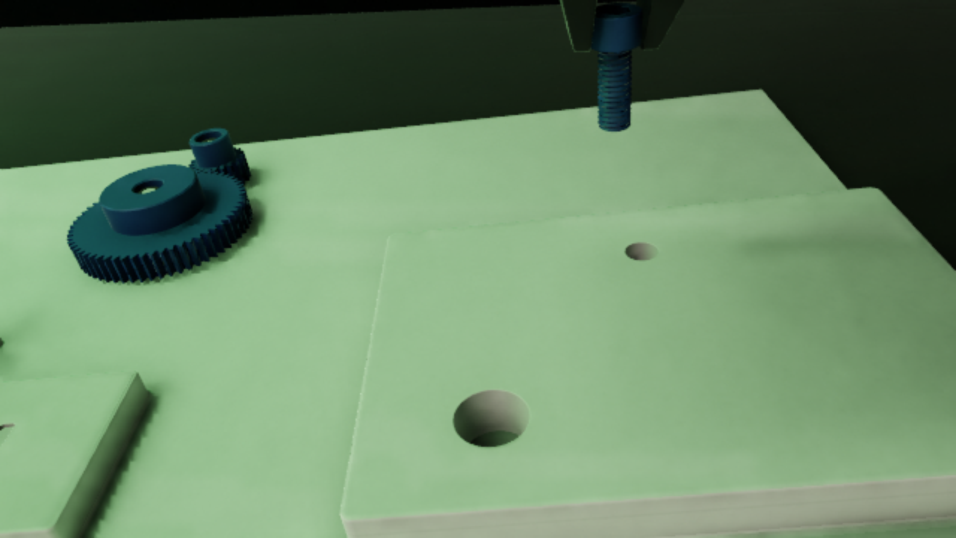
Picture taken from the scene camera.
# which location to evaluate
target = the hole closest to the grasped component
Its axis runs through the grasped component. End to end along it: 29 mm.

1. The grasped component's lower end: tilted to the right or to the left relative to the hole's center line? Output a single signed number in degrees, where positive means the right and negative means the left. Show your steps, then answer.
Lower end at [614, 125]
20 mm back along its center line: [614, 47]
If it were straight, that would be at [613, 48]
The difference has a component of 0.4 px to the right
At about 4.24 px/mm, that's 0.4 / 4.24 = 0.1 mm
Its top leans asin(0.1 / 20) = 0° that way
Final answer: 0
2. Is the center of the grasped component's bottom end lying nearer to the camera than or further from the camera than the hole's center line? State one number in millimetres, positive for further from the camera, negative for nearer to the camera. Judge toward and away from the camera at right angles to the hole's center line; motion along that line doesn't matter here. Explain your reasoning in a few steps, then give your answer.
Lower end at [614, 125], hole at [641, 251]
Gap along the axis ≈ 38.2 mm
Pushed straight in, it lands at [614, 248]
Its miss has a component of 2.0 px further from the camera
Scale that way ≈ 1.98 px/mm
Offset = 2.0 / 1.98 = 1.0 mm
Final answer: 1.0
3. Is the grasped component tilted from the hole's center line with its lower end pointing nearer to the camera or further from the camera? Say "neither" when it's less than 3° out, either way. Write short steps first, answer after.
Lower end at [614, 125]
20 mm back along its center line: [614, 47]
If it were straight, that would be at [613, 48]
The difference has a component of 0.5 px further from the camera
At about 1.43 px/mm, that's 0.5 / 1.43 = 0.3 mm
Its top leans asin(0.3 / 20) = 1° that way, so its lower end points nearer to the camera
Final answer: neither
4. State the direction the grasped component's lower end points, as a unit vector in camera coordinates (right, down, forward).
[0.10, 0.82, 0.56]
